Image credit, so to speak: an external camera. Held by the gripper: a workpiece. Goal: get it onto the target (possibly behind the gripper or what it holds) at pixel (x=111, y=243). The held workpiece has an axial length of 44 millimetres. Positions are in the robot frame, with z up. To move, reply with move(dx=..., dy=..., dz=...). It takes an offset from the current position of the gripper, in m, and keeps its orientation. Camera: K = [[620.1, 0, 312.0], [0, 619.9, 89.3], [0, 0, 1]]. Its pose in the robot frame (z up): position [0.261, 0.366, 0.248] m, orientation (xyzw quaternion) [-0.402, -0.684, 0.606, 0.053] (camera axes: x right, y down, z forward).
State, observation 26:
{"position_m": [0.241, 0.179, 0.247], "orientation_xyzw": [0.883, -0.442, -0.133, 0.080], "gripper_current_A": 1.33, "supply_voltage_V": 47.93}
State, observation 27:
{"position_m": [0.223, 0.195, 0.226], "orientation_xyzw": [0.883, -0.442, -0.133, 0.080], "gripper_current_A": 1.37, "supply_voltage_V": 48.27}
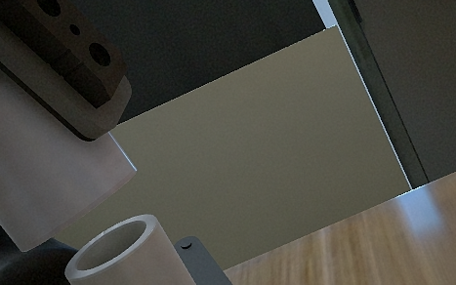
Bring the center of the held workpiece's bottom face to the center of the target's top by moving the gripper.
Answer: move(dx=-0.002, dy=-0.002, dz=-0.013)

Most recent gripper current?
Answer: 1.37 A

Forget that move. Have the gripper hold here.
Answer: move(dx=0.000, dy=0.000, dz=0.000)
